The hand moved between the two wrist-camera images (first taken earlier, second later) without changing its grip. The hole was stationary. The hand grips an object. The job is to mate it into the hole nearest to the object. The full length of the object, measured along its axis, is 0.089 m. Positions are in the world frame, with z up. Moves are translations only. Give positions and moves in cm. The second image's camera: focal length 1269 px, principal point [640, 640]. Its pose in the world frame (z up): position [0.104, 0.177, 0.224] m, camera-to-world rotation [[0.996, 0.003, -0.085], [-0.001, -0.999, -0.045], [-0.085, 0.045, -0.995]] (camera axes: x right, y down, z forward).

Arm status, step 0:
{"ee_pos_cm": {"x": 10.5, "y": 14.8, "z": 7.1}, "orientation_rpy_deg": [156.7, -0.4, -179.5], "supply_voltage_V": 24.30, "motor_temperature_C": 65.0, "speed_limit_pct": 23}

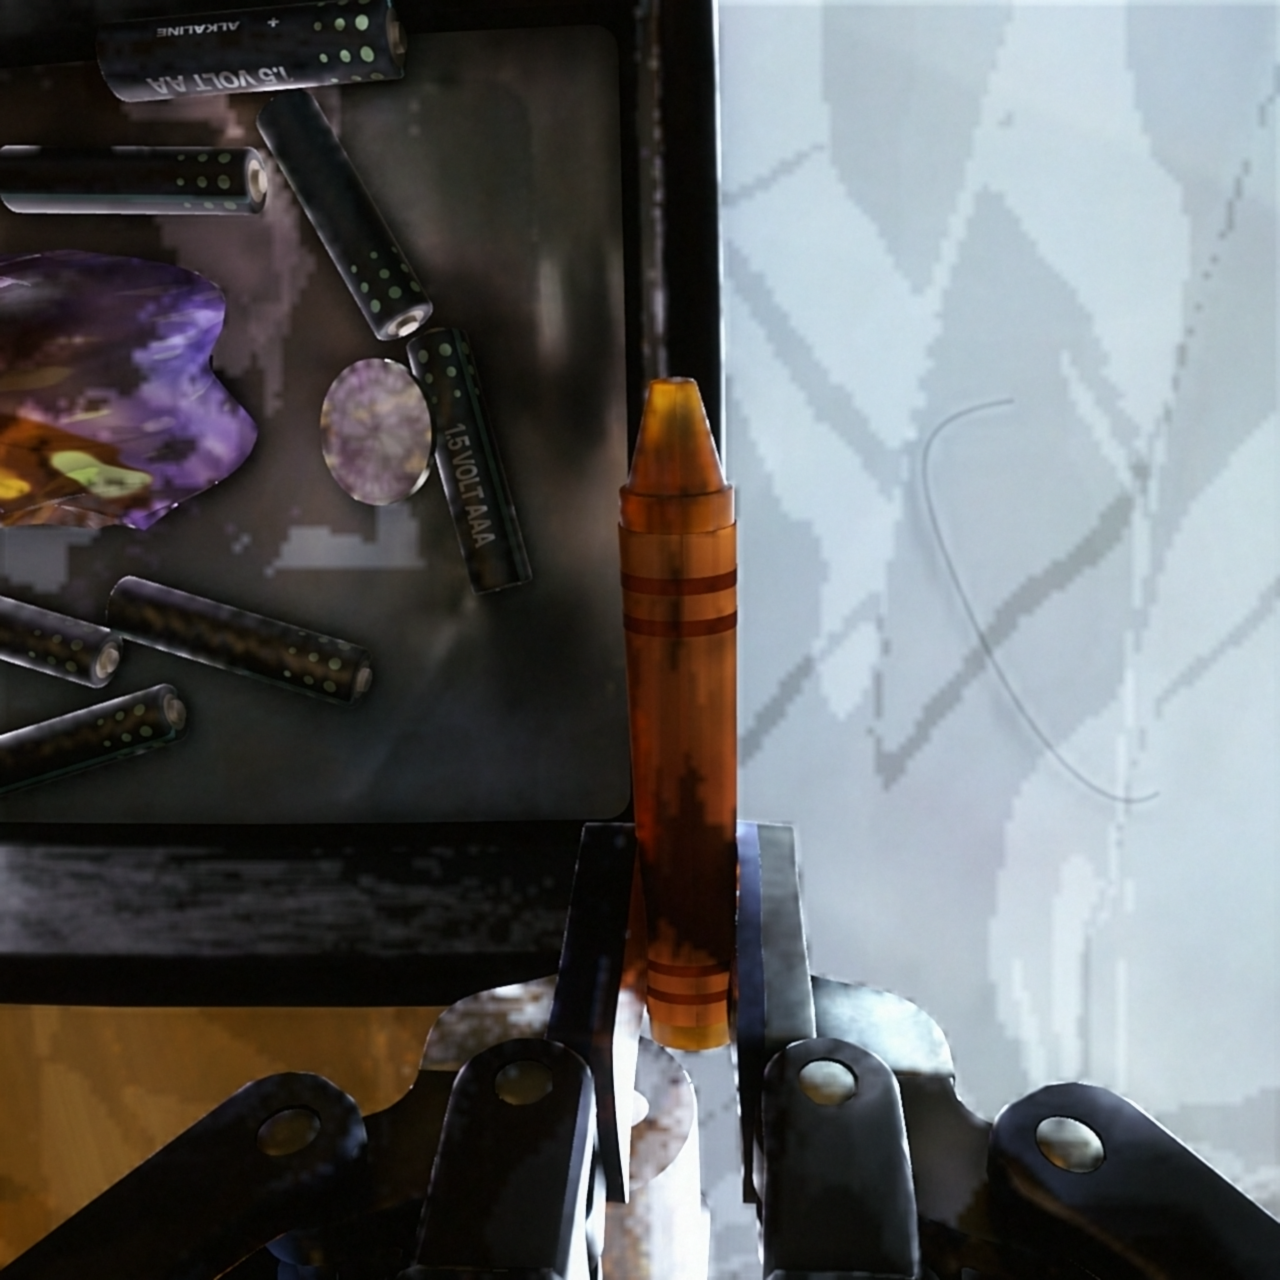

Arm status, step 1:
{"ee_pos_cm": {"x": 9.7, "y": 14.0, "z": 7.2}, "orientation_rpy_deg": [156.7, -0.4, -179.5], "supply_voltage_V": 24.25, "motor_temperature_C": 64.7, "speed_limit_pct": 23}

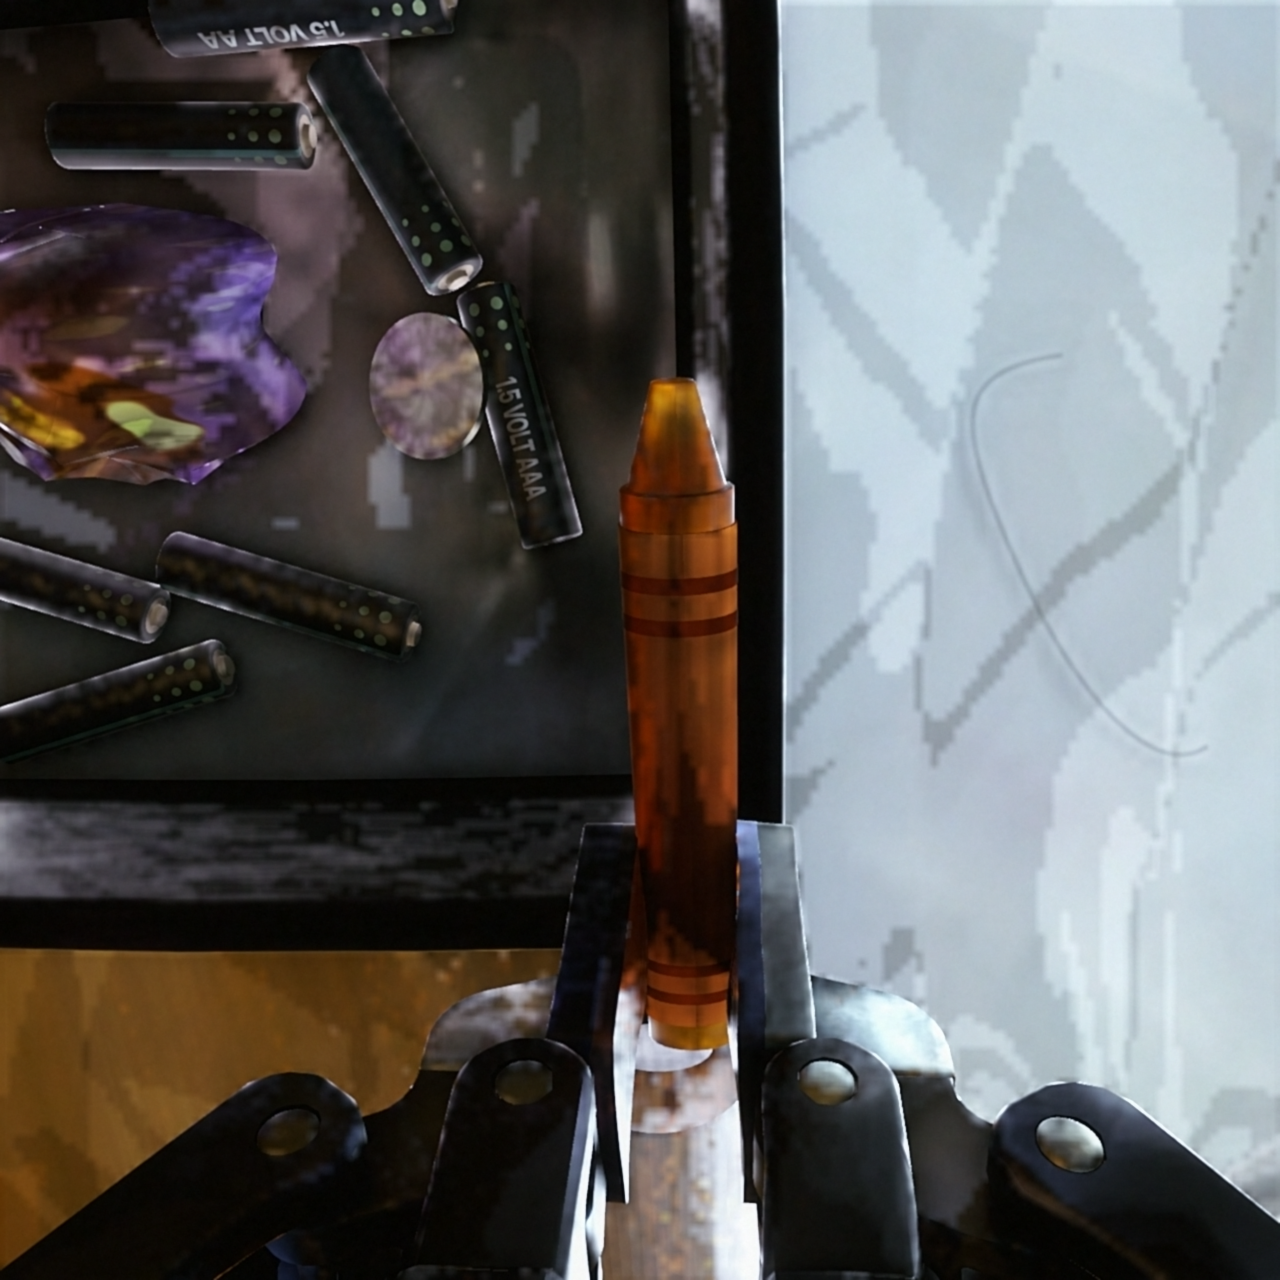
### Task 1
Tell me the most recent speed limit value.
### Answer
23%

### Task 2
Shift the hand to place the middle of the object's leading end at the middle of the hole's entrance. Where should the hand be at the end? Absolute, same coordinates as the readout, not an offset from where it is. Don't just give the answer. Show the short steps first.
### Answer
Now at {"x": 9.7, "y": 14.0, "z": 7.2}
Move by {"x": -0.4, "y": -0.2, "z": -0.1}
x: 9.7 - 0.4 = 9.3
y: 14.0 - 0.2 = 13.8
z: 7.2 - 0.1 = 7.1
Final answer: {"x": 9.3, "y": 13.8, "z": 7.1}

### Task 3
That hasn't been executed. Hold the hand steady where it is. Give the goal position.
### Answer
{"x": 9.7, "y": 14.0, "z": 7.2}

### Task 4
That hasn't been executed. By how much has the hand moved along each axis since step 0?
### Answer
{"x": -0.8, "y": -0.8, "z": 0.1}
